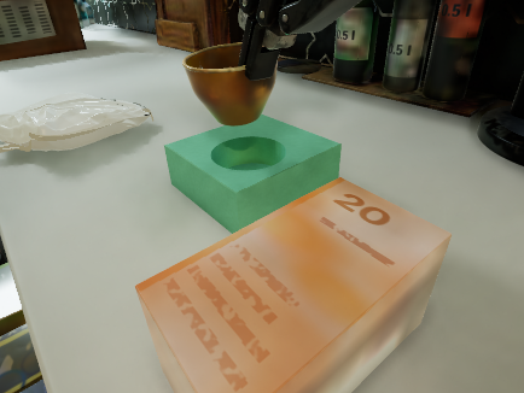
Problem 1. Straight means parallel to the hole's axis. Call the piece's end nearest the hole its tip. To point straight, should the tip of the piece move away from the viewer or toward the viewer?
toward
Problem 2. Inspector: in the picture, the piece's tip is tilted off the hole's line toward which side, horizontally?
Right
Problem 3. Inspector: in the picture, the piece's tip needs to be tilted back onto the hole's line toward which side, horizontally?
Left
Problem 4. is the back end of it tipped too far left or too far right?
left
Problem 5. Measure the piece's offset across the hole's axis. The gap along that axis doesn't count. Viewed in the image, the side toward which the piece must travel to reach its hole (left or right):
Right
